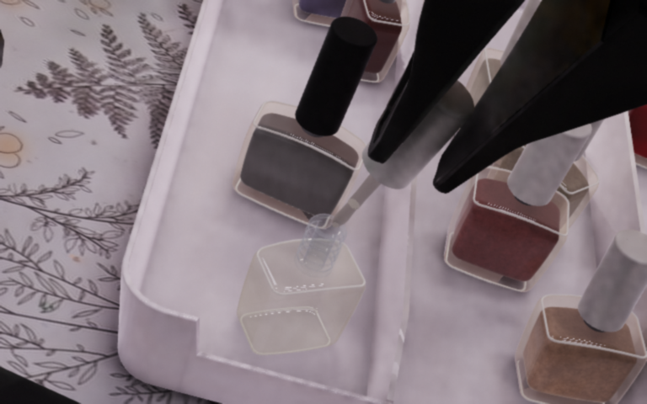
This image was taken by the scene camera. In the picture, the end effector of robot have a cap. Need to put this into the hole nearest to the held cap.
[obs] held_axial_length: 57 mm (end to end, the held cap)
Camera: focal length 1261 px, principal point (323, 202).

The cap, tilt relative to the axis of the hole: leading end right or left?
left

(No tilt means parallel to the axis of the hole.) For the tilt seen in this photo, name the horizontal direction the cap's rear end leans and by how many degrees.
Right, 14°

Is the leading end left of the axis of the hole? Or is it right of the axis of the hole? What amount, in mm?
2 mm right

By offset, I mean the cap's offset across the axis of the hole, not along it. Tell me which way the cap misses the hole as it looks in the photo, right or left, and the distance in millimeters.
Right, 2 millimeters
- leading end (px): (335, 225)
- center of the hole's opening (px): (328, 226)
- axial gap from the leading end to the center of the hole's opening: 2 mm
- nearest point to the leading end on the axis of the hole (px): (330, 222)
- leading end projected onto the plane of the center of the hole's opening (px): (333, 229)
